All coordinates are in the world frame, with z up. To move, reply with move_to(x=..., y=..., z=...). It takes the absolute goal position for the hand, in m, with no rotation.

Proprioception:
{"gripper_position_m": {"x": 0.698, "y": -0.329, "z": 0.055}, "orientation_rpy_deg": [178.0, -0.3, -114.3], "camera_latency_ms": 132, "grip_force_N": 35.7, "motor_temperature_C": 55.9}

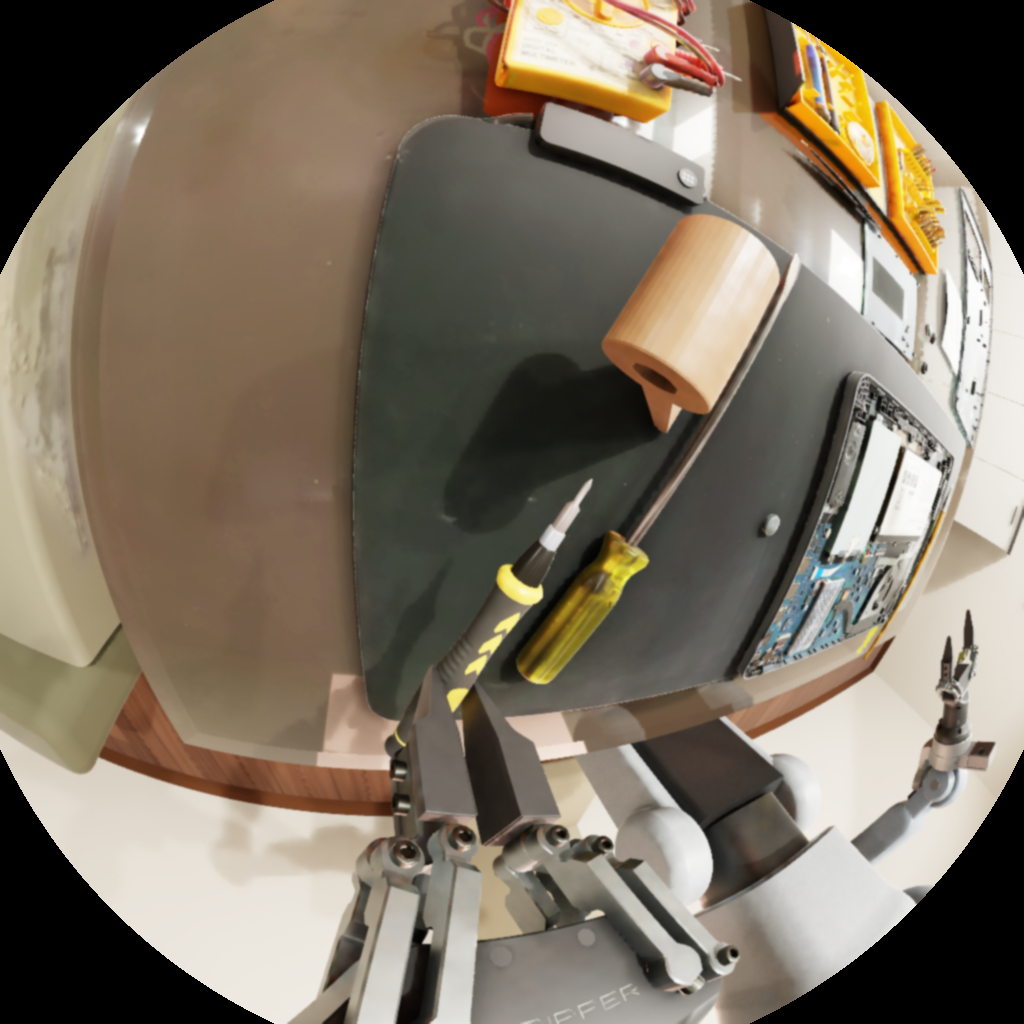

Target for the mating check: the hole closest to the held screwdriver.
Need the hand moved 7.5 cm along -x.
move_to(x=0.623, y=-0.329, z=0.055)

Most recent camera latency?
132 ms
